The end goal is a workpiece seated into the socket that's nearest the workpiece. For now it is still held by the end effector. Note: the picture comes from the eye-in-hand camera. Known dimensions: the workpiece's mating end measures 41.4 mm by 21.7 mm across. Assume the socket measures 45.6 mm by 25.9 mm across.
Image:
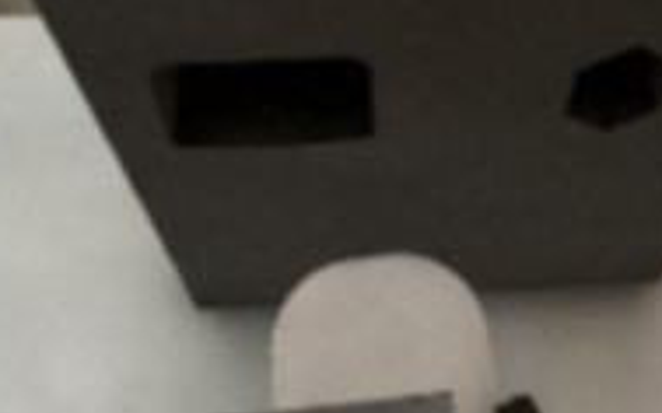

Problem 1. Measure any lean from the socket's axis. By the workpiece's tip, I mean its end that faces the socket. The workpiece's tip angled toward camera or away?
toward

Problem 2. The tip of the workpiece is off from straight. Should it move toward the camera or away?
away

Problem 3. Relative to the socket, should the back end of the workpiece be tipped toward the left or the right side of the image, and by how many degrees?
Toward the left side, 3 degrees

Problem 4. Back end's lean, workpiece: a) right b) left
a

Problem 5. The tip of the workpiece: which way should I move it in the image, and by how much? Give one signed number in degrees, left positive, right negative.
-3°

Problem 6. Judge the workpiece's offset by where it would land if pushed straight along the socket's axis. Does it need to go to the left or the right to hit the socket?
left

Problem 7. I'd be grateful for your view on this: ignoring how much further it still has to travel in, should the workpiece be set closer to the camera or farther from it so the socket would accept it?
closer
